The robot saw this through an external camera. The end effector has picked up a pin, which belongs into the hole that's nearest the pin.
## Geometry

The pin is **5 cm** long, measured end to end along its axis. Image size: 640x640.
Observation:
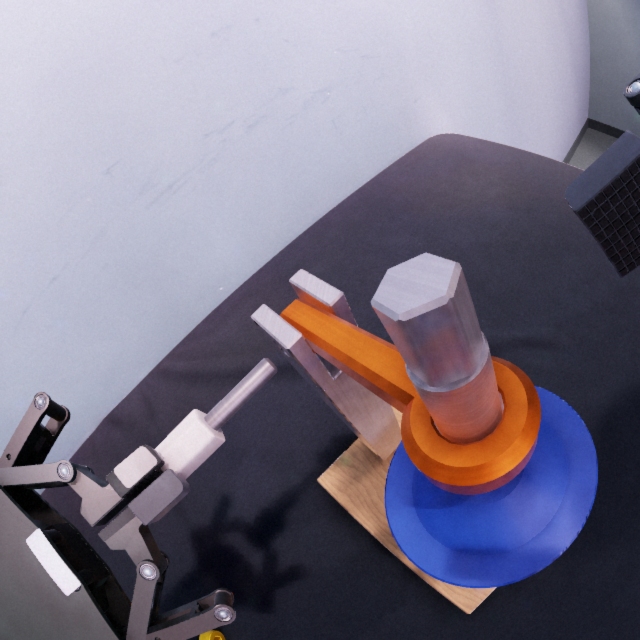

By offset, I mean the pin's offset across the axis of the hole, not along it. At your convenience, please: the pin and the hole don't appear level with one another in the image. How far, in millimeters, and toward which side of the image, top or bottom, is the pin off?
Toward the bottom, 1.2 mm
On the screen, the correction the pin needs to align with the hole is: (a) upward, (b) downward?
(a) upward
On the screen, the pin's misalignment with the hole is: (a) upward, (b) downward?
(b) downward
